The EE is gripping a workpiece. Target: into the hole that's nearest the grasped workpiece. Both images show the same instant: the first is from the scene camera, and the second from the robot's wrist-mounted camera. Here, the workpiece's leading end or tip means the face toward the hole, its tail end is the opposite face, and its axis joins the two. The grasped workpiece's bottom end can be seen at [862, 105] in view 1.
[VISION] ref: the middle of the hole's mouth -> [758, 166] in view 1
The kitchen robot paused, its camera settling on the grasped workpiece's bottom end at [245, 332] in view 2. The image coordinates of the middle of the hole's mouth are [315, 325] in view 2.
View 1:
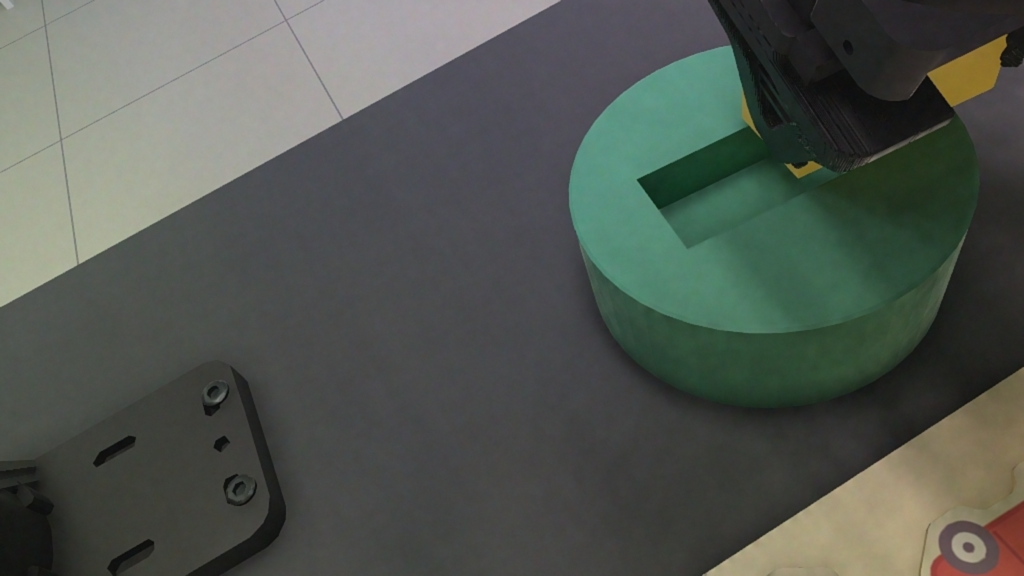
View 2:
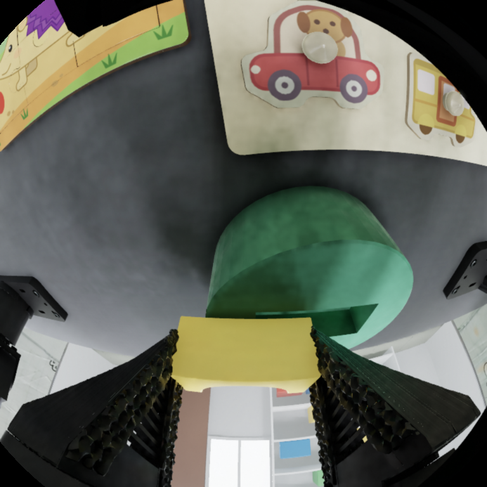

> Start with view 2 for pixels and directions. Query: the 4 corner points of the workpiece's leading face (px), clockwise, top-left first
[180, 315], [310, 316], [298, 342], [192, 341]
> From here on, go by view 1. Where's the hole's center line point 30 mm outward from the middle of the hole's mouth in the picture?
[758, 81]
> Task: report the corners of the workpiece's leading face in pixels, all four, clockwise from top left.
[742, 120], [922, 36], [992, 89], [797, 180]
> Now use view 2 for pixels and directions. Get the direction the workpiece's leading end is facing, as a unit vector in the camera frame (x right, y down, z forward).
[0.02, -0.63, 0.78]
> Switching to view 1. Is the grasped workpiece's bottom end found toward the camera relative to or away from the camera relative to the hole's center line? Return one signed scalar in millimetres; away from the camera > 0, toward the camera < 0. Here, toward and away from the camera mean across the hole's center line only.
23
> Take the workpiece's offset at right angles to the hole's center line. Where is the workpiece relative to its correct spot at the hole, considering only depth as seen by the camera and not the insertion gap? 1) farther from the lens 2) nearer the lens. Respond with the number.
1
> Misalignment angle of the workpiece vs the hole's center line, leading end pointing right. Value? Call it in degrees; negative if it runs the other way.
0
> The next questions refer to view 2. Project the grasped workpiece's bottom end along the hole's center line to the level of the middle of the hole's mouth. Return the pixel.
[245, 331]
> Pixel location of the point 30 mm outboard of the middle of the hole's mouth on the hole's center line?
[326, 383]
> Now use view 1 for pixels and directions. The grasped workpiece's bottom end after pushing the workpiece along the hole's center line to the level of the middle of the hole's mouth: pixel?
[862, 106]
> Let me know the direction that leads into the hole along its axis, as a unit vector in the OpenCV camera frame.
[0.25, 0.56, 0.79]
